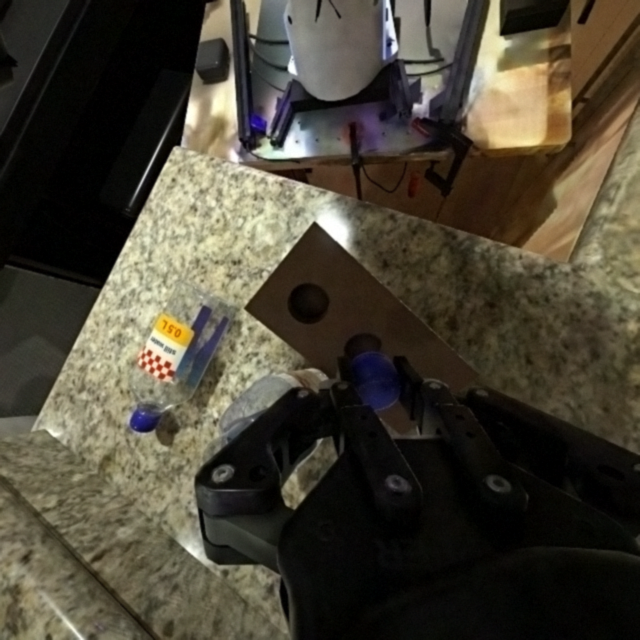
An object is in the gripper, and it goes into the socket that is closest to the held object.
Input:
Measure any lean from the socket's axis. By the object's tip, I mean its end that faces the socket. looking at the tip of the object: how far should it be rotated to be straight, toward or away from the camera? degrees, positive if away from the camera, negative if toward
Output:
+10°

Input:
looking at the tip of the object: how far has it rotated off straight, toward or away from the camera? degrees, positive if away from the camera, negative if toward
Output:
-10°

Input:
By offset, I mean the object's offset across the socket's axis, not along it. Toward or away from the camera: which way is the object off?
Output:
Toward the camera

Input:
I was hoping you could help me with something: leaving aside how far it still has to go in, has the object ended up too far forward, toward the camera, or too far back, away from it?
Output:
forward
